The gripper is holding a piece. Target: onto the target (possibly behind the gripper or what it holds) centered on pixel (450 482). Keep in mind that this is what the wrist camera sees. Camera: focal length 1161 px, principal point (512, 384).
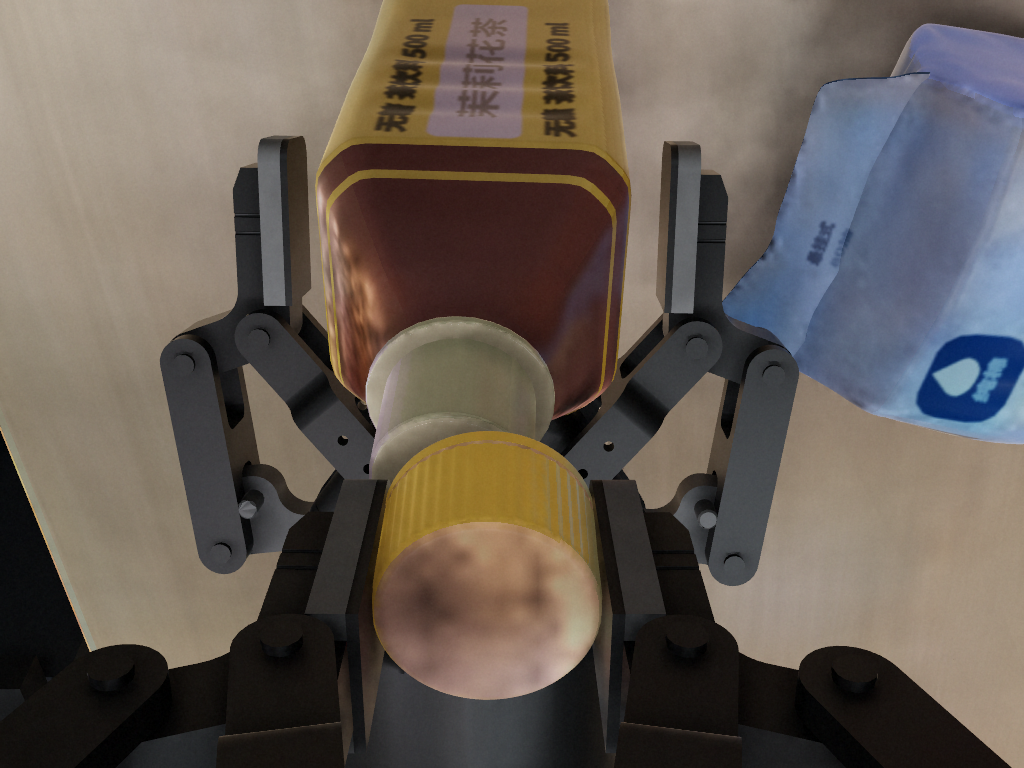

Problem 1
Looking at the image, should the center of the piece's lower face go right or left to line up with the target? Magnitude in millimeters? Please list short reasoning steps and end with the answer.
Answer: Leading end at (489, 521), target at (450, 482)
Gap along the axis ≈ 5.3 mm
Pushed straight on, it lands at (490, 498)
Its miss has a component of 41.1 px right
Scale that way ≈ 6.48 px/mm
Offset = 41.1 / 6.48 = 6.3 mm
Answer: left, 6.3 mm

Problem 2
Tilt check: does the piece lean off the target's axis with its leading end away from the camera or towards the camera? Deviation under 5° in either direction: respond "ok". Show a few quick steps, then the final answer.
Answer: Leading end at (489, 521)
20 mm back along its center line: (486, 605)
If it were straight, that would be at (482, 619)
The difference has a component of 13.3 px towards the camera
At about 5.11 px/mm, that's 13.3 / 5.11 = 2.6 mm
Its tail end leans asin(2.6 / 20) = 7° that way, so its leading end points away from the camera
Answer: away

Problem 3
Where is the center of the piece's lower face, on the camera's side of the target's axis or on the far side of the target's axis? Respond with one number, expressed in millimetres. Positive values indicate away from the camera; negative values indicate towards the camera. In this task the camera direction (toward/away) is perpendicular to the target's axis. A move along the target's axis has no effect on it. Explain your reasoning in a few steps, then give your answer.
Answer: Leading end at (489, 521), target at (450, 482)
Gap along the axis ≈ 5.3 mm
Pushed straight on, it lands at (490, 498)
Its miss has a component of 12.6 px away from the camera
Scale that way ≈ 4.92 px/mm
Offset = 12.6 / 4.92 = 2.6 mm
Answer: 2.6

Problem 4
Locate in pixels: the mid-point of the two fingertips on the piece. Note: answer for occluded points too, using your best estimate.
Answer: (489, 553)

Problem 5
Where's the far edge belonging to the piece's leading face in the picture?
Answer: (480, 605)

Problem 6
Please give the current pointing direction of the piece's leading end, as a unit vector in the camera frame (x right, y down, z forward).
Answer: [0.00, -0.47, 0.88]

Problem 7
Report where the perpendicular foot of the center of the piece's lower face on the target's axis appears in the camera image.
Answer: (448, 505)
